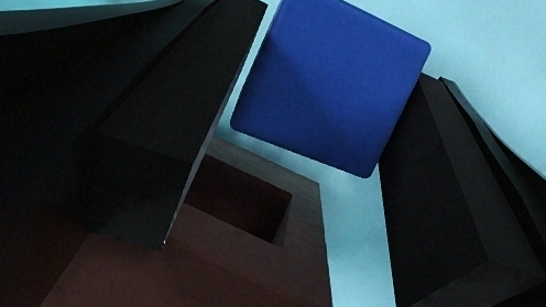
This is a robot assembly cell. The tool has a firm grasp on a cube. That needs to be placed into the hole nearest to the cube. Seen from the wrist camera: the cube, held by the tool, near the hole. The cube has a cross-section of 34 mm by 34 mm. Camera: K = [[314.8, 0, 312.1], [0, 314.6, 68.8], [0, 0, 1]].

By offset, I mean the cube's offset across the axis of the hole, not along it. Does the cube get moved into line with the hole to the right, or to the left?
left

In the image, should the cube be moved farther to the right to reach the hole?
No

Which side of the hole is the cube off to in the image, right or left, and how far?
Right, 10.7 mm

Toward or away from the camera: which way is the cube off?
Toward the camera

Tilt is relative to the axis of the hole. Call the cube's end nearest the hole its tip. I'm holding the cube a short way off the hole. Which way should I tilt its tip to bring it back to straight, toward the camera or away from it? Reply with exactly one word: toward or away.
toward

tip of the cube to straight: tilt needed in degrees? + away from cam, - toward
-9°
